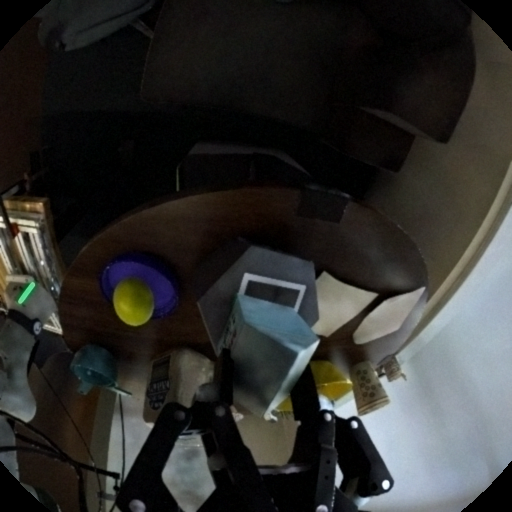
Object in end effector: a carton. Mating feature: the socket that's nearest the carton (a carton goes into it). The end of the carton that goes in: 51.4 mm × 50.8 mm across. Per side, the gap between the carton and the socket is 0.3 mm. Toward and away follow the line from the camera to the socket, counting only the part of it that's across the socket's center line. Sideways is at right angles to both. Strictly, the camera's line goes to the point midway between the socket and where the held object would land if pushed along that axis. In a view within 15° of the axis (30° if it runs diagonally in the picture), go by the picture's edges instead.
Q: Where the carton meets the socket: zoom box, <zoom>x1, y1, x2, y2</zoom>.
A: <zoom>110, 250, 330, 470</zoom>
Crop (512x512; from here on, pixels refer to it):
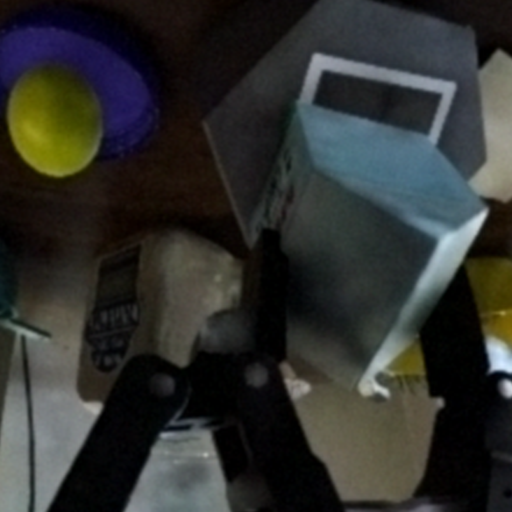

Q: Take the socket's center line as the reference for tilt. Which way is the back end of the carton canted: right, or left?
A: It's canted left.

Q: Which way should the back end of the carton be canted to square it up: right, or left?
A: It should be canted right.

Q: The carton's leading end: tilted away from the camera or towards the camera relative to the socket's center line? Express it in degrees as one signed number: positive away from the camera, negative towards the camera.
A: 8

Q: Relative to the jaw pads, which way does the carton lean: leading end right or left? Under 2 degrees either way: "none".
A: none
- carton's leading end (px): (337, 181)
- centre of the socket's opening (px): (364, 147)
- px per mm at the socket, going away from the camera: 2.2
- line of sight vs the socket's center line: 34 degrees
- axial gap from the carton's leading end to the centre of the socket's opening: 7.1 mm
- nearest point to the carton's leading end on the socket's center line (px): (372, 155)
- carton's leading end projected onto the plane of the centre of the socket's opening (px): (331, 172)
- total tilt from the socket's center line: 11 degrees
